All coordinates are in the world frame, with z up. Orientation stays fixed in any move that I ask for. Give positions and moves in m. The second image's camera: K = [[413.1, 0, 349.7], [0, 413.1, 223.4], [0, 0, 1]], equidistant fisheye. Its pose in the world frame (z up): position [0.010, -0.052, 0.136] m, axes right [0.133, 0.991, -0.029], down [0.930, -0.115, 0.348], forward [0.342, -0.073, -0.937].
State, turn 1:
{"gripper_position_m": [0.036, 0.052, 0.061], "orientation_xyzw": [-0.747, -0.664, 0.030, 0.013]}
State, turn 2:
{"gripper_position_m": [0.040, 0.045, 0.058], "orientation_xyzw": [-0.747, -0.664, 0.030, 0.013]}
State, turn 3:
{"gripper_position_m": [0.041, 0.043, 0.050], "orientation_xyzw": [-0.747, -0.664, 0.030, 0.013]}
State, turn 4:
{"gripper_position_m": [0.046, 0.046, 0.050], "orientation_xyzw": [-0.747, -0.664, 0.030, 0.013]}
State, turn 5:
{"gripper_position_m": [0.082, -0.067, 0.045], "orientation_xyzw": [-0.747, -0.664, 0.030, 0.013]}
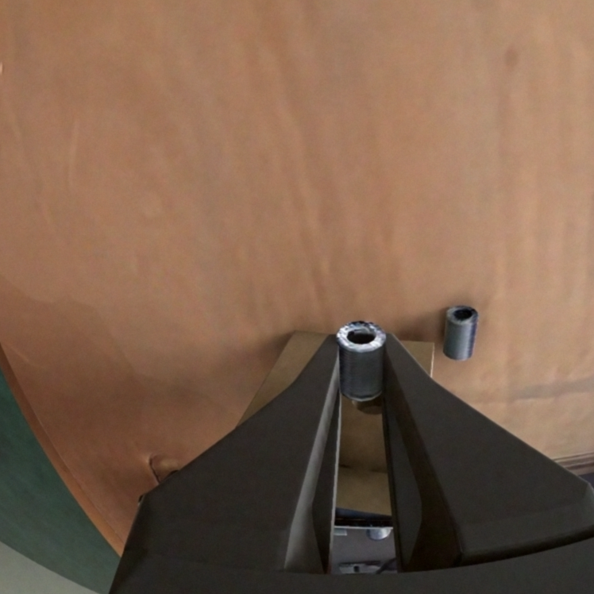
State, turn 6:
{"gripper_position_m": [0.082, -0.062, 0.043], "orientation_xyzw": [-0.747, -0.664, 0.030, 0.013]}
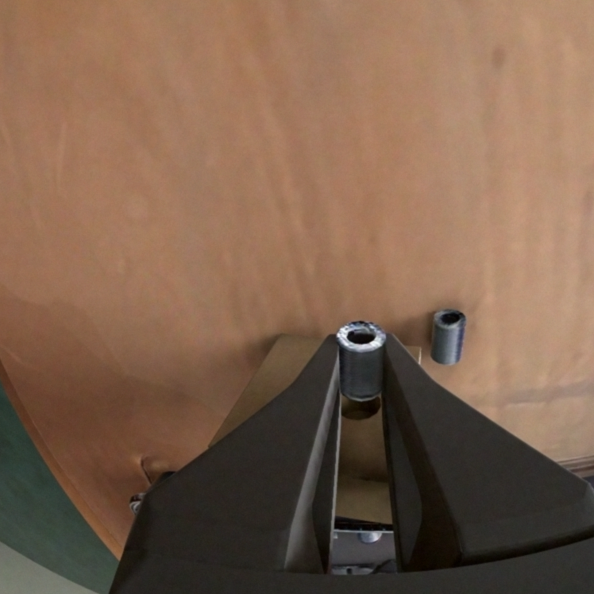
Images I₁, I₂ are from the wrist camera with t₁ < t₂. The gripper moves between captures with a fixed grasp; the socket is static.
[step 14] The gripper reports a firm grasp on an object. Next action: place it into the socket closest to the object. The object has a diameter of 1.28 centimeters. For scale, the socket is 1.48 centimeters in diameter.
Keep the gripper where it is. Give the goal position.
[0.082, -0.062, 0.043]
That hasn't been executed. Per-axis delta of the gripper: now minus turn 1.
[0.046, -0.114, -0.018]
